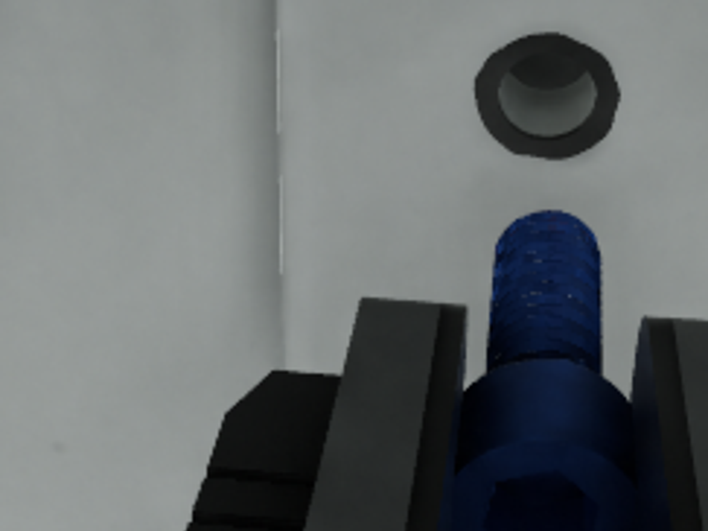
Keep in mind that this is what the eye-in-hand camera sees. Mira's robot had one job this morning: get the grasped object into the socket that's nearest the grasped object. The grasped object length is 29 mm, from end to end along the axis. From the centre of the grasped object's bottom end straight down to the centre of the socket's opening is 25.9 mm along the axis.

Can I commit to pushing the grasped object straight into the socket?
Yes. It's lined up and straight, so push it straight in.
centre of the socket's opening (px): (547, 97)
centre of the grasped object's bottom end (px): (548, 254)
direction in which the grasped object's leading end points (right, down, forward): [0.06, -0.60, 0.80]
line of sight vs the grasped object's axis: 35°
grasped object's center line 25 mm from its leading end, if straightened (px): (545, 468)
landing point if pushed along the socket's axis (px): (549, 95)
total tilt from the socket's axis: 2°
